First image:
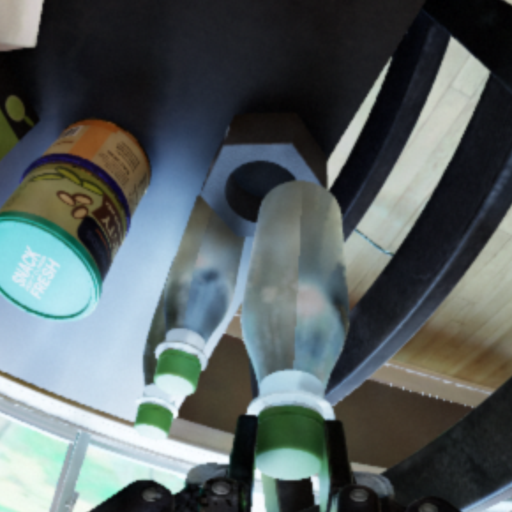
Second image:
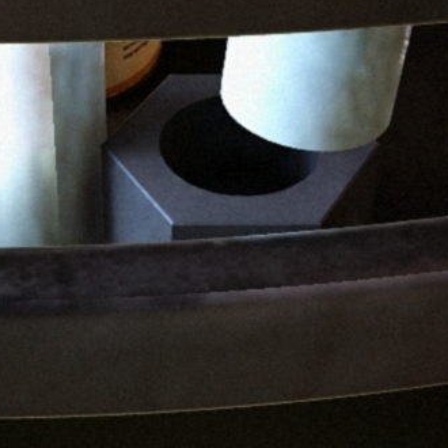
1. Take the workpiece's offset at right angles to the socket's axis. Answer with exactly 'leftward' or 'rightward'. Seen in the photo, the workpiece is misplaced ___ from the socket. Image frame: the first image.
rightward

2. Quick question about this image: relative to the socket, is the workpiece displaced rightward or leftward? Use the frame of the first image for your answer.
It's displaced rightward.

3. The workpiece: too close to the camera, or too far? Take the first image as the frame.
Too close

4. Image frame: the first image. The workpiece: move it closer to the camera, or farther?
Farther

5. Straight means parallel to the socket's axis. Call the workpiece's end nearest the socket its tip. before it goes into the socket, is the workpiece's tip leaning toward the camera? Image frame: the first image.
no

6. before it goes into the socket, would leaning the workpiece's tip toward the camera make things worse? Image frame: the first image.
no
